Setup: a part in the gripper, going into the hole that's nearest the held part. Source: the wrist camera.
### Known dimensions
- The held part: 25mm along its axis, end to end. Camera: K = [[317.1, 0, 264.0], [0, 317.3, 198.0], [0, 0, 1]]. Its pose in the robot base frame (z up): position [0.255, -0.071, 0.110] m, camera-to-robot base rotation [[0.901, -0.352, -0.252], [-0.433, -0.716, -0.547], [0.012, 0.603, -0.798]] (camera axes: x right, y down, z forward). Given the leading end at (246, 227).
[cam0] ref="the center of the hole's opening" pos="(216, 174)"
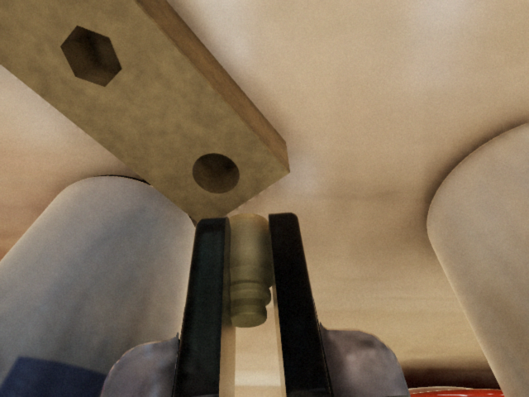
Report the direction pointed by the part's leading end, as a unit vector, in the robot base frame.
[0.04, 0.20, -0.98]
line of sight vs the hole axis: 33.5°
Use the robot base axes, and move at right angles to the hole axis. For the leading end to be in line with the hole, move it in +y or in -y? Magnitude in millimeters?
+y, 5.2 mm
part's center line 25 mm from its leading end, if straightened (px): (242, 311)
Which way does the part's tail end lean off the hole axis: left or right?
right
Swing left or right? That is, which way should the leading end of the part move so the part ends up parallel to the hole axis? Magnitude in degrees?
right, 4.8°
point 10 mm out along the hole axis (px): (212, 192)
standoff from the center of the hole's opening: 25.3 mm
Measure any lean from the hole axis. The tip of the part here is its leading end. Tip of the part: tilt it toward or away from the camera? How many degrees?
Away, 10.7°
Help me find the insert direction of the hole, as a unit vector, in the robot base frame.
[0.00, 0.00, -1.00]
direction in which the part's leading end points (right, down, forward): [-0.06, -0.75, 0.66]
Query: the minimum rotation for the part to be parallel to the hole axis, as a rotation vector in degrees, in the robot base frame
[-11, 2, 0]
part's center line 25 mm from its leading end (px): (249, 322)
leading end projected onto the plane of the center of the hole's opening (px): (248, 175)
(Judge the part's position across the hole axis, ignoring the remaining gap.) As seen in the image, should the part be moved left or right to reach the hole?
Left
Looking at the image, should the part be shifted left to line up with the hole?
Yes
